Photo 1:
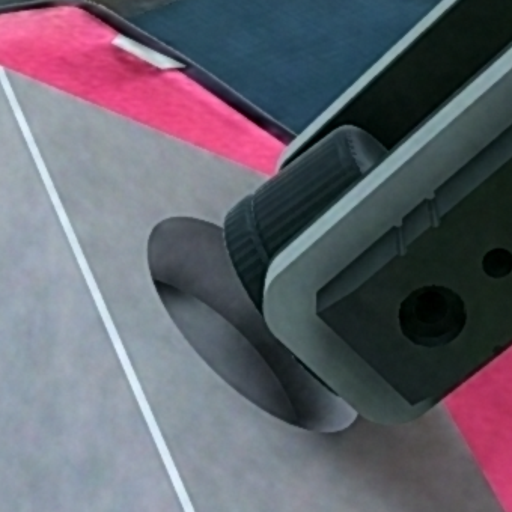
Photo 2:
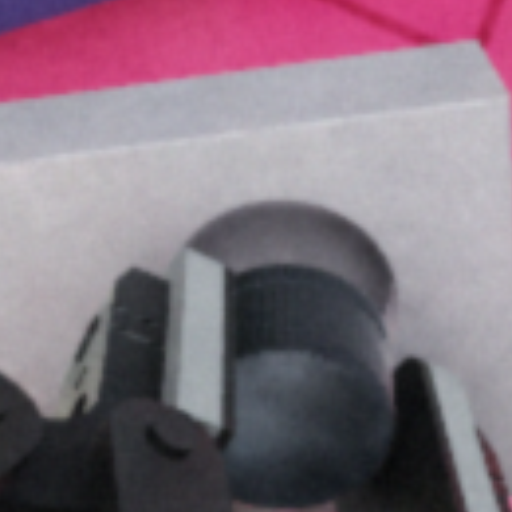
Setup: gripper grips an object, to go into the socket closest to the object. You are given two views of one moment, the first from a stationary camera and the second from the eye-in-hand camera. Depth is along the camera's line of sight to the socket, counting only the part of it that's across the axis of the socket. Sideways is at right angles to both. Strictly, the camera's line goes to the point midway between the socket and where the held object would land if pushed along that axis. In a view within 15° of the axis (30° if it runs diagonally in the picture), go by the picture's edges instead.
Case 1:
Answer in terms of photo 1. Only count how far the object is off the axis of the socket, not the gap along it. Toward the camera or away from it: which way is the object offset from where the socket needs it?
Away
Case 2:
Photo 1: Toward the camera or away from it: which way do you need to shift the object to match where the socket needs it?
Toward
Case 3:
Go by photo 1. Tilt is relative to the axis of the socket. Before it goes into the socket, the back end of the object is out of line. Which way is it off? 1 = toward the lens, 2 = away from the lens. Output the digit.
2
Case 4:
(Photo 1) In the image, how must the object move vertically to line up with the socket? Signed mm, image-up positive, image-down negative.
+2.2 mm
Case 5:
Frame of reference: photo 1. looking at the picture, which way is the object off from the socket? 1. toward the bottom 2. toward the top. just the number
1
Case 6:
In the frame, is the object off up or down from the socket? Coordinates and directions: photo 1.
down
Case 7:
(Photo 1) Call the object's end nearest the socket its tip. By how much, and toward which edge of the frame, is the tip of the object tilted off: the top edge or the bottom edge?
7° toward the top edge
